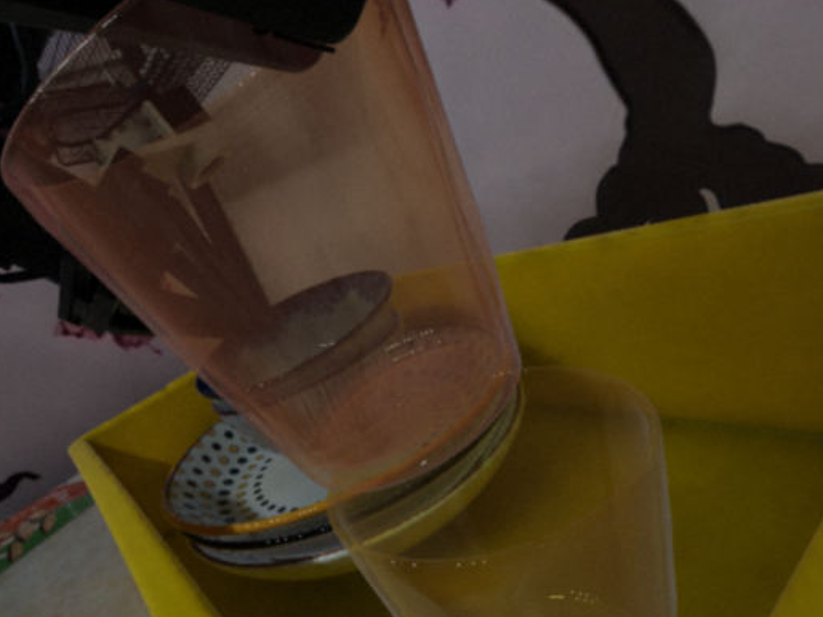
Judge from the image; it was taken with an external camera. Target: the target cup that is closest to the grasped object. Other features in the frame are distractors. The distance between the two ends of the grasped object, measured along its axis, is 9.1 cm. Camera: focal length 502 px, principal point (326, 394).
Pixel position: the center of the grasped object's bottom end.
(407, 408)
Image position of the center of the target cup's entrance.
(470, 445)
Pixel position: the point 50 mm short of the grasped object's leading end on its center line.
(301, 244)
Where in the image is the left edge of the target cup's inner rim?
(331, 496)
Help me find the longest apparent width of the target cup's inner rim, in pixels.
325 px
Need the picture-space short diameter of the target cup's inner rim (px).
170 px
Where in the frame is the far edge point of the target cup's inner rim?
(442, 389)
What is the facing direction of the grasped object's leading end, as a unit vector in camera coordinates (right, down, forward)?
[0.54, 0.76, 0.35]
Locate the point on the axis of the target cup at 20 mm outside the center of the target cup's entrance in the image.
(445, 380)
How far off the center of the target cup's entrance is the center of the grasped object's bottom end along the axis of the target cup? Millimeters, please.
14.9 mm
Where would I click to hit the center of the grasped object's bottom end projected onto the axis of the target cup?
(452, 397)
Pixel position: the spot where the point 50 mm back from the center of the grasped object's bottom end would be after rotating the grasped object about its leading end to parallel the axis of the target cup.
(329, 227)
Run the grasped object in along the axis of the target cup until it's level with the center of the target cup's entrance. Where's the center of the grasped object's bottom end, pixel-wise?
(426, 454)
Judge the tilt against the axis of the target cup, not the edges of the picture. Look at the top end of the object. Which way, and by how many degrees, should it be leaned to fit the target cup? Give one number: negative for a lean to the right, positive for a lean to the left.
-8°
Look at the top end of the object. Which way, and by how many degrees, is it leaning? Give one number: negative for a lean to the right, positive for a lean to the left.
+8°
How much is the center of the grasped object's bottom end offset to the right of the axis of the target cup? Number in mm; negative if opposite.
-11.7
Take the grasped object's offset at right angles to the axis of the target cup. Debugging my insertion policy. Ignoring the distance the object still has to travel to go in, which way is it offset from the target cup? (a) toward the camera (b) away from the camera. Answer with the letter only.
b
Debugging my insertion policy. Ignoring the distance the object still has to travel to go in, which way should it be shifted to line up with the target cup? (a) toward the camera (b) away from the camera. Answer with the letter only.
a
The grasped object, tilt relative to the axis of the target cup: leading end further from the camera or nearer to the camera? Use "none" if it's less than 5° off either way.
none
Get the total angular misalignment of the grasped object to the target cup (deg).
9°
